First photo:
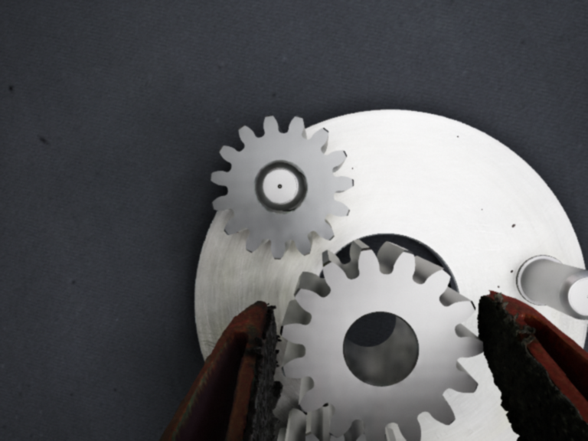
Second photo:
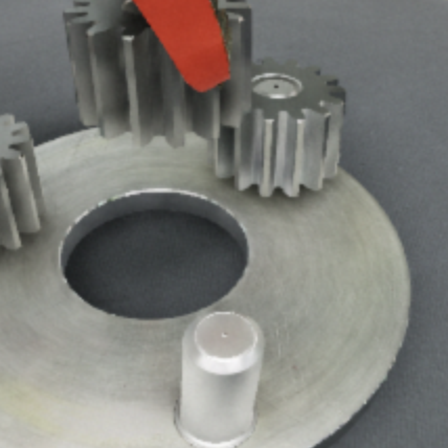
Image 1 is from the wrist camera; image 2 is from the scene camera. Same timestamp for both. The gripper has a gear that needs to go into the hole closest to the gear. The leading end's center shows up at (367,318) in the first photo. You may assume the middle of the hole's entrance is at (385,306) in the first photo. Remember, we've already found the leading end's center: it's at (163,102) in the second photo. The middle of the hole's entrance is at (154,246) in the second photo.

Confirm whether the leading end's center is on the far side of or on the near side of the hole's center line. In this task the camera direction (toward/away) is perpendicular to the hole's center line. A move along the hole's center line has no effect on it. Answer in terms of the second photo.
far side
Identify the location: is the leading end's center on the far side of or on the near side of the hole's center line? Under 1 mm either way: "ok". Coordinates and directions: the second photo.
far side
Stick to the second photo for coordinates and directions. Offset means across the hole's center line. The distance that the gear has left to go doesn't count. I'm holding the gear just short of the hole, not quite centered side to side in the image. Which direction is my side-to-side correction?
Leftward.
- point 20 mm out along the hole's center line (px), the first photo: (395,322)
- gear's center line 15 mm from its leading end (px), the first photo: (374,334)
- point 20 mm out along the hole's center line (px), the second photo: (149,185)
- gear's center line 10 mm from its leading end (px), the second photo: (161,65)
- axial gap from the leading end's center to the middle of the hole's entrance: 36.7 mm
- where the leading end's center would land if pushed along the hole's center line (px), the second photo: (170,220)
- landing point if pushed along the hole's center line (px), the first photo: (356,290)
